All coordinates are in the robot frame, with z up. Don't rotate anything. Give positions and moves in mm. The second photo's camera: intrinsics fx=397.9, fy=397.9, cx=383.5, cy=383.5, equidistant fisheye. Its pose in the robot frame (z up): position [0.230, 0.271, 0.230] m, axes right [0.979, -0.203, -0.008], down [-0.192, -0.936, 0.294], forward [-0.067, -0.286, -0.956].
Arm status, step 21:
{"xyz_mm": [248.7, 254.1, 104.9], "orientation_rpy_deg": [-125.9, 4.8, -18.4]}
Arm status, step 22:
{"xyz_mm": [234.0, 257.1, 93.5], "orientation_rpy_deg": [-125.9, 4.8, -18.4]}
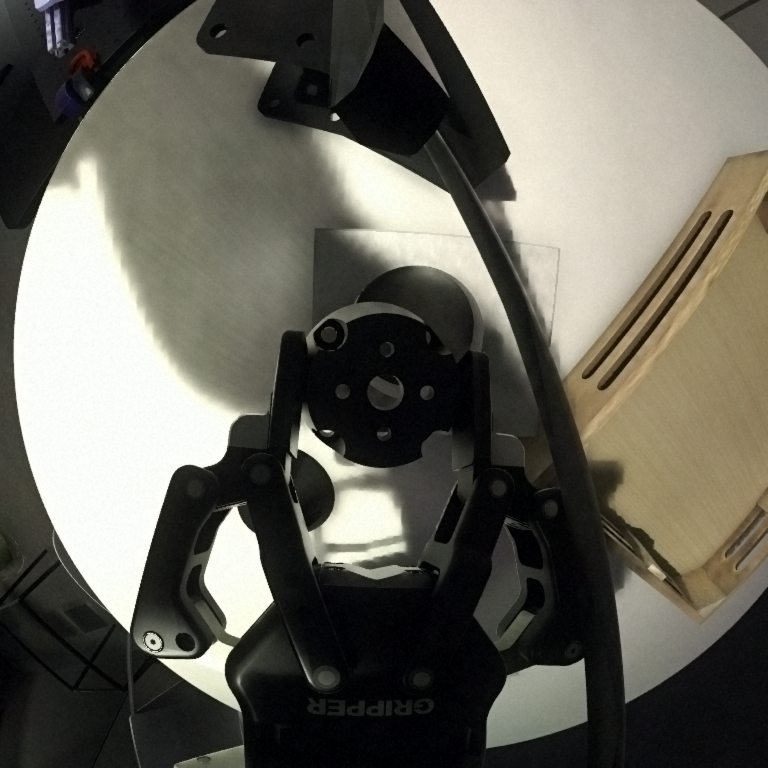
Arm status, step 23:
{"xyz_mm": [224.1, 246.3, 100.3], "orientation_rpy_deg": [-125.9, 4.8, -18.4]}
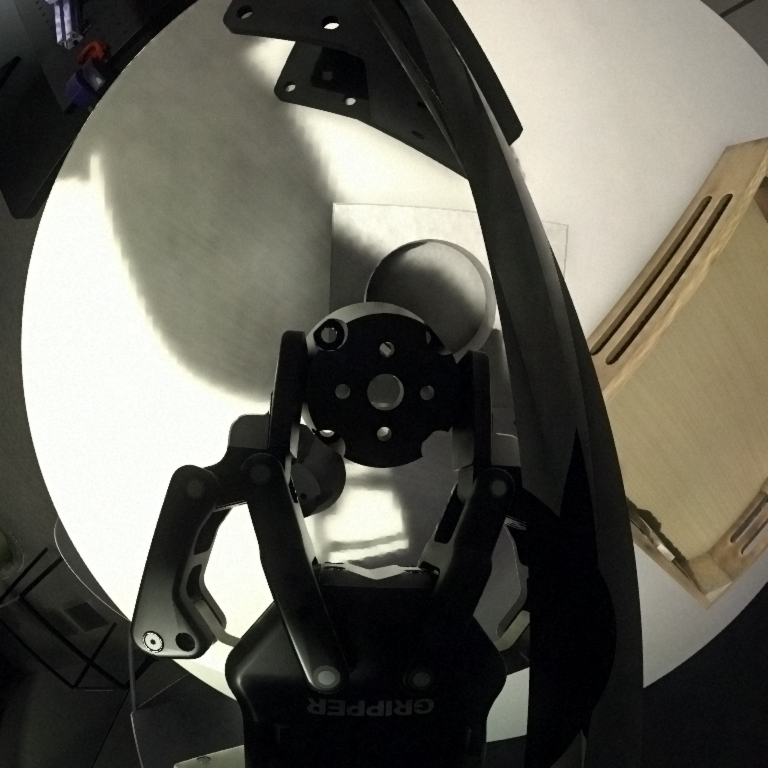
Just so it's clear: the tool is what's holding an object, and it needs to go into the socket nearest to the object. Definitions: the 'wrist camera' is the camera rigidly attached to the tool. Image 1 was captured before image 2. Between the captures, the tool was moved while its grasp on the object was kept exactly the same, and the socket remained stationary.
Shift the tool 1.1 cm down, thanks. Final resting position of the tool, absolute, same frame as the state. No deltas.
[224.1, 246.3, 89.3]
